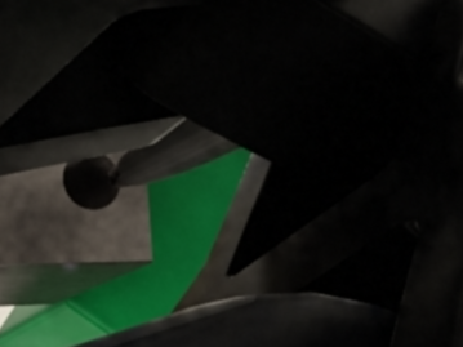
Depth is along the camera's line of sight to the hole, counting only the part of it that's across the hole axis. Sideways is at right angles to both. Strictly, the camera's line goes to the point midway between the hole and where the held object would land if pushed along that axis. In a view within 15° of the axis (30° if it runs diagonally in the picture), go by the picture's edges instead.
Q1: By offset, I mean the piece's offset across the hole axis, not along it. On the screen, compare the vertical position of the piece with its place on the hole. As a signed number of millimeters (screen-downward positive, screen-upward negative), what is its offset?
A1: +1.7 mm

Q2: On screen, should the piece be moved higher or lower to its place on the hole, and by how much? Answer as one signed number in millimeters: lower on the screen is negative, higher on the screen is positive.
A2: +1.7 mm

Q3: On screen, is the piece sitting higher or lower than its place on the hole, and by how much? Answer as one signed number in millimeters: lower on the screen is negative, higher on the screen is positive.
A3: -1.7 mm
